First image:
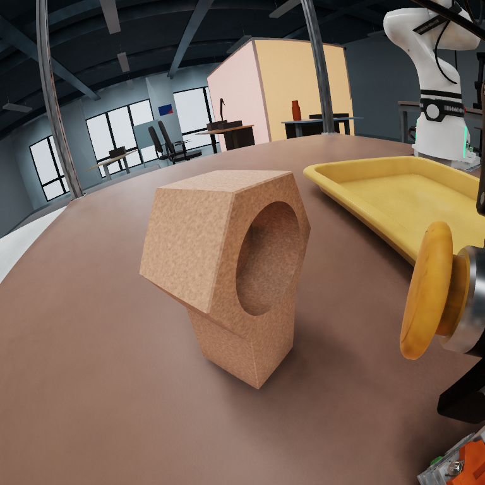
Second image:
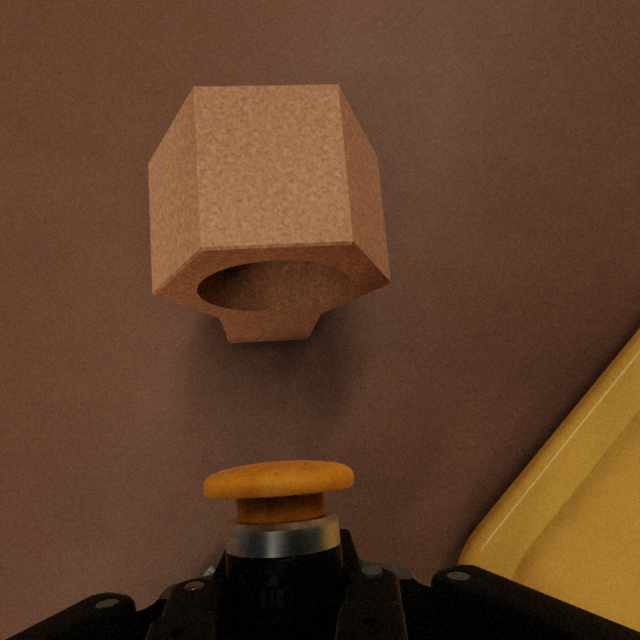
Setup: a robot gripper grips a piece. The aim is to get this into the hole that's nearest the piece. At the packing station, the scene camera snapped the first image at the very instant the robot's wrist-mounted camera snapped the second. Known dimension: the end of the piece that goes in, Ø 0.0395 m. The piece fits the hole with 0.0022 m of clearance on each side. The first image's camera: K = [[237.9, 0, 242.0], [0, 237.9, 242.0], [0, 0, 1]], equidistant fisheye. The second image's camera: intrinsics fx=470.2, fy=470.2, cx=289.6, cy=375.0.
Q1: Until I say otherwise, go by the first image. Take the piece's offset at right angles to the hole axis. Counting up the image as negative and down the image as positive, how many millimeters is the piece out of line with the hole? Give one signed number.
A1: -2.6 mm
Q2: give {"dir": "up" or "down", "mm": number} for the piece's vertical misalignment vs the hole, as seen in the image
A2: {"dir": "up", "mm": 2.6}
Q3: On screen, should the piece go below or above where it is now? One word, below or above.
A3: below
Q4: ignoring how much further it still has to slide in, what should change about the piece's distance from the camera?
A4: make it farther
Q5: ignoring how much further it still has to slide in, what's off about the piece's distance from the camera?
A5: it's too close
